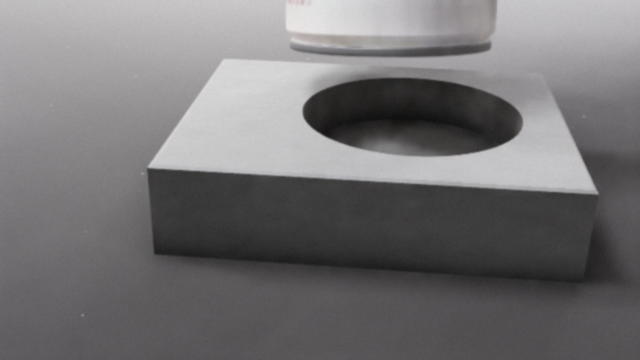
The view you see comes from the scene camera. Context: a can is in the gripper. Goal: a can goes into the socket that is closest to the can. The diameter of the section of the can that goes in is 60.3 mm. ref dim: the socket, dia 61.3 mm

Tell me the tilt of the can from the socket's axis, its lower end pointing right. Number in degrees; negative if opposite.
2

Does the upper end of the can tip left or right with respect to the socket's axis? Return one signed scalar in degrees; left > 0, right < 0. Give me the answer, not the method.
2

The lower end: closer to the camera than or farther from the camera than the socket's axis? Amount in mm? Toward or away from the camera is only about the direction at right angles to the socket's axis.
16 mm farther

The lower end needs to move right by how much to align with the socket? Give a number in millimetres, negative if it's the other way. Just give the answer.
7

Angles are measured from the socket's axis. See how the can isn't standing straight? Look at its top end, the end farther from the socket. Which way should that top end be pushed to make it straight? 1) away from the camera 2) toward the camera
2

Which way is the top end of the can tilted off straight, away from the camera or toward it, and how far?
Away from the camera, 11 degrees

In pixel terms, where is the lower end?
[389, 48]

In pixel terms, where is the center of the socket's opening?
[411, 112]

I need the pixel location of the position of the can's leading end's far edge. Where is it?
[392, 40]

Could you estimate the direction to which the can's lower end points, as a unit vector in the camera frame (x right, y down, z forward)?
[0.00, 0.97, 0.24]

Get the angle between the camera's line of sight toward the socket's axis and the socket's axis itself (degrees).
69

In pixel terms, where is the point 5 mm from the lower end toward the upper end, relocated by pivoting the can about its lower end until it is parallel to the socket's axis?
[390, 31]

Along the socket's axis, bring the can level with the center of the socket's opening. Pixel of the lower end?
[387, 92]

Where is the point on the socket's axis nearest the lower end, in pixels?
[414, 66]
